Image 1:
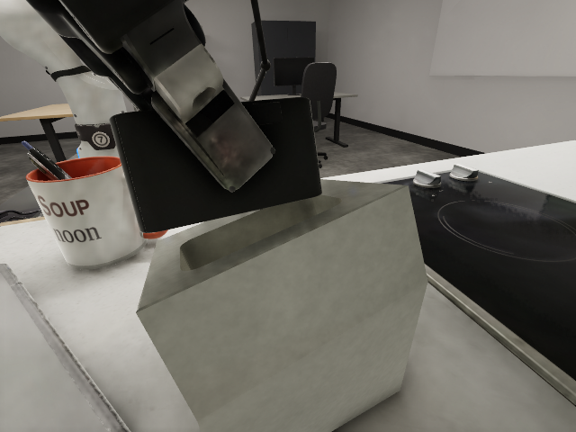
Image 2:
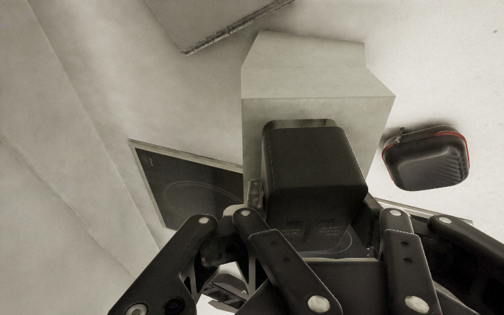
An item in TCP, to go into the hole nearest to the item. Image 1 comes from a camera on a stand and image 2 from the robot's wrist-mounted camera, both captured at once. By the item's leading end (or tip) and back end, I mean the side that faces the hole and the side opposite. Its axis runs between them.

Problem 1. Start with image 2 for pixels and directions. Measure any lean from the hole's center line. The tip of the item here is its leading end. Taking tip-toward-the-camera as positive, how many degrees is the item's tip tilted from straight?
10 degrees

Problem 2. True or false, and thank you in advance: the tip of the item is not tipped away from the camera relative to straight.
True

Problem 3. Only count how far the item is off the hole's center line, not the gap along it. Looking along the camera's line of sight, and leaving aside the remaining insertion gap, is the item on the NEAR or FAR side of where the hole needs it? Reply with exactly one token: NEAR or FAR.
NEAR

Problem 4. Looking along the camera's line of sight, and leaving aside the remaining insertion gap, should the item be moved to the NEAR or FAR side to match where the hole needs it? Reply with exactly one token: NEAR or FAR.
FAR

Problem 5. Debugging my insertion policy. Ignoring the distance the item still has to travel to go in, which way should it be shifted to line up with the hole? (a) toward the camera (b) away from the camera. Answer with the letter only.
b

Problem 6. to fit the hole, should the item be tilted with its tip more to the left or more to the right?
left

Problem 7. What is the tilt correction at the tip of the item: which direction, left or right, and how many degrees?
Left, 2°
